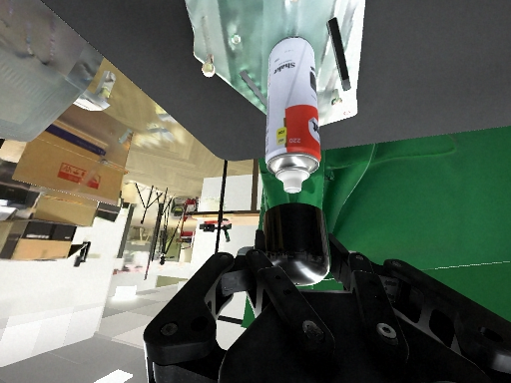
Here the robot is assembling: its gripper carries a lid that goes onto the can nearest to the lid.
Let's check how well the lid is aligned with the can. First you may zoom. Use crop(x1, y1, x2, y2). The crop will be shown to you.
crop(240, 170, 360, 290)
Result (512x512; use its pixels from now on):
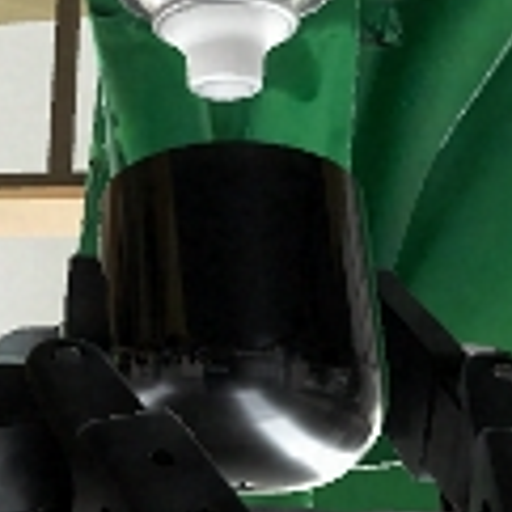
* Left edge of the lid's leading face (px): (101, 209)
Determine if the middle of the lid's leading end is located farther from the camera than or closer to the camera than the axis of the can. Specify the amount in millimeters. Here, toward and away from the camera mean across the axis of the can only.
Hard to tell from this view: somewhere between 6 mm closer and 7 mm farther. A closer look or another angle would help.
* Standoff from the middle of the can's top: 26 mm
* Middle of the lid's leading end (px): (228, 207)
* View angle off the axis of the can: 72 degrees
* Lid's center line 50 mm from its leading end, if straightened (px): (232, 469)
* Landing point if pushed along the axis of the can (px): (226, 90)
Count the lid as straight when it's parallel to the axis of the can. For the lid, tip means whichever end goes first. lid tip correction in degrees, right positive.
2
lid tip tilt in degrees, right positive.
-2
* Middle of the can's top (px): (225, 90)
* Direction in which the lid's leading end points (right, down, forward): [0.07, -0.82, 0.57]
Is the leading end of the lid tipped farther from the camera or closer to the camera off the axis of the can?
Farther
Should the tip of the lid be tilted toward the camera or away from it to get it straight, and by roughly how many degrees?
Toward the camera, 17°
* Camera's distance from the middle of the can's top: 17.9 cm
